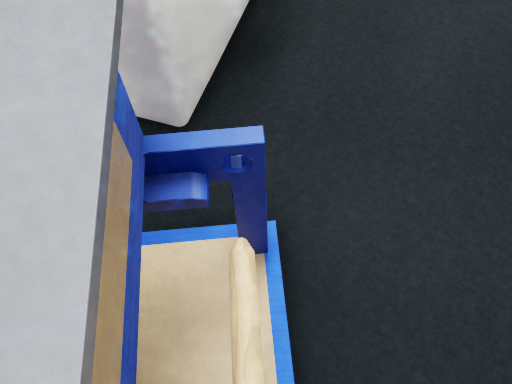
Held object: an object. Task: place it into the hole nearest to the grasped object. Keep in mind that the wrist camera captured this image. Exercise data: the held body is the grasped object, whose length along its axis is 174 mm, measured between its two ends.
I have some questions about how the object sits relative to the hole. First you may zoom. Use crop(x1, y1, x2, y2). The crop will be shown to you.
crop(90, 70, 330, 310)
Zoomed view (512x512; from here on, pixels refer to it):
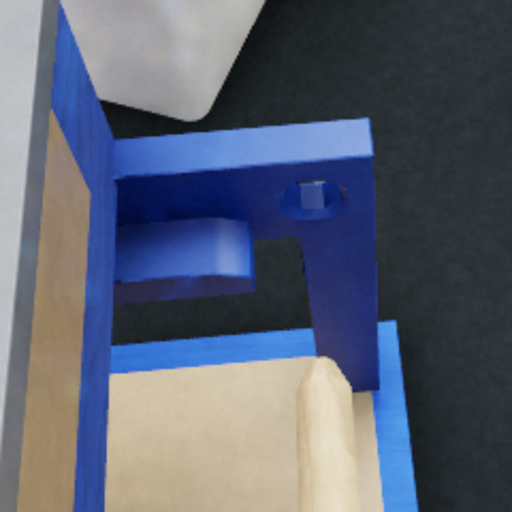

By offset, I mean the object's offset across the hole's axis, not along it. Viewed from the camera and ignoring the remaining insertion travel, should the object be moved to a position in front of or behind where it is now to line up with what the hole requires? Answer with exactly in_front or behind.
behind

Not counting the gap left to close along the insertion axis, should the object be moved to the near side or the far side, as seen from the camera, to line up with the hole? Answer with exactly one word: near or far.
far

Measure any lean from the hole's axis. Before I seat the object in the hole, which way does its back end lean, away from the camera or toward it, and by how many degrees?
Toward the camera, by 15 degrees.

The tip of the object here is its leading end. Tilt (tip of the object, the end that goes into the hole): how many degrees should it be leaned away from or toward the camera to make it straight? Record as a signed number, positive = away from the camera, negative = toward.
-15°
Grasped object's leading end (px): [322, 363]
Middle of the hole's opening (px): [311, 199]
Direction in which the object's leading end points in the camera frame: [-0.06, -0.71, 0.70]
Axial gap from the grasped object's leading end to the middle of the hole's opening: 33.2 mm
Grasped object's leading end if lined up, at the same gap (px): [325, 379]
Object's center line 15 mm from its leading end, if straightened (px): [329, 460]
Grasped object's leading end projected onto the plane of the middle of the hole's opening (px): [308, 179]
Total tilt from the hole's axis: 15°
